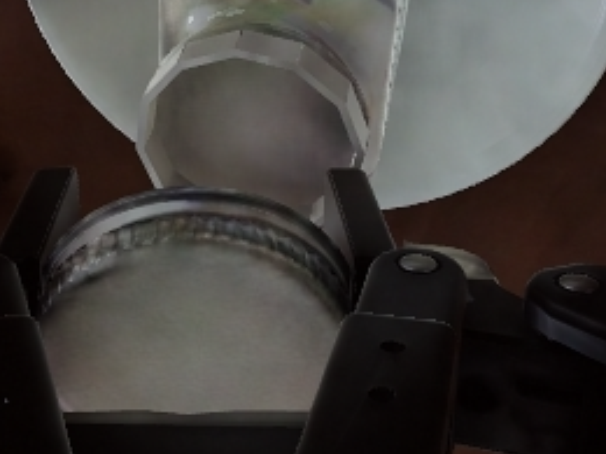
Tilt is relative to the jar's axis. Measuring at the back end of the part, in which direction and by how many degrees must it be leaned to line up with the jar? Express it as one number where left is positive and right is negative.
+11°
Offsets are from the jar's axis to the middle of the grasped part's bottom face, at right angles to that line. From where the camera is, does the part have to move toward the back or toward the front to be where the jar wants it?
front
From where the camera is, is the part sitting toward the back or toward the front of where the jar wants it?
back
